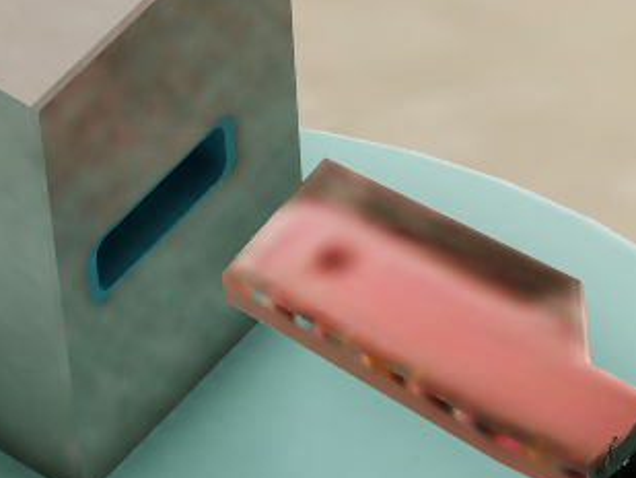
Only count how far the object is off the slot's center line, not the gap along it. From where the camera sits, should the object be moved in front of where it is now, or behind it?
in front
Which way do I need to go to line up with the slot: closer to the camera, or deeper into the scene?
Closer to the camera.
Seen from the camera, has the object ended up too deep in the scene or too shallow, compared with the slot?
Too deep
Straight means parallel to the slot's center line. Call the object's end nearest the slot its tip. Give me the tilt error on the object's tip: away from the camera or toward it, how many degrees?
Away from the camera, 5°
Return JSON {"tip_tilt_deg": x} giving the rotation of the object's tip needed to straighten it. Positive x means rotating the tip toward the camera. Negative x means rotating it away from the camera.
{"tip_tilt_deg": 5}
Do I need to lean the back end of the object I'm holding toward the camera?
No.
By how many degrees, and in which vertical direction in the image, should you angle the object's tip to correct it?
2° up
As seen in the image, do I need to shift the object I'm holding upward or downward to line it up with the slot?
downward
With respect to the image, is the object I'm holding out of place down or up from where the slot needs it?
up
